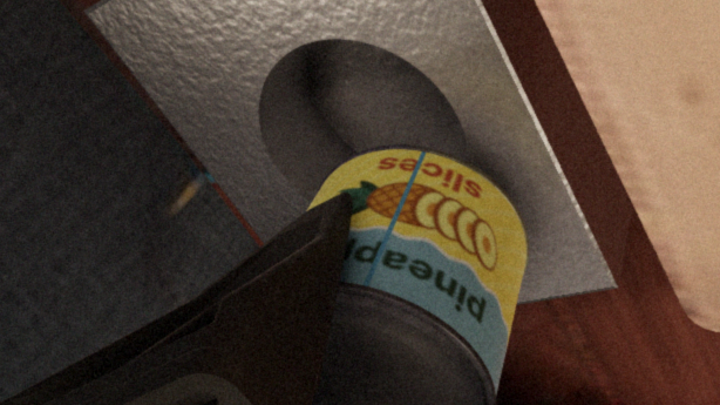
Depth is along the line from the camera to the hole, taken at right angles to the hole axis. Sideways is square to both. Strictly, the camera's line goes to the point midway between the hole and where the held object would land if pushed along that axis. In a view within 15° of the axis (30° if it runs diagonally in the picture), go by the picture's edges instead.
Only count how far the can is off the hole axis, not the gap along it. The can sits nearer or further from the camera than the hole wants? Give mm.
Further, 7.6 mm.
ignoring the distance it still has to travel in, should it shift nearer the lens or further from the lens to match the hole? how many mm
nearer the lens, 7.6 mm
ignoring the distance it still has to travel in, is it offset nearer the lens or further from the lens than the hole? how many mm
further from the lens, 7.6 mm
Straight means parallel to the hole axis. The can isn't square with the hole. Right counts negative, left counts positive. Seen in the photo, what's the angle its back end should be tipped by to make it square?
3.4°
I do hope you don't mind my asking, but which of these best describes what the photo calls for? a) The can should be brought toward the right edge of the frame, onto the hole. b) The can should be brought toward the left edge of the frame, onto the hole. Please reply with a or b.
b
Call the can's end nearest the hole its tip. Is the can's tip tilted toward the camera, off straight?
No.
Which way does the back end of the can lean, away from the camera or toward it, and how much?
Toward the camera, 2.8 degrees.
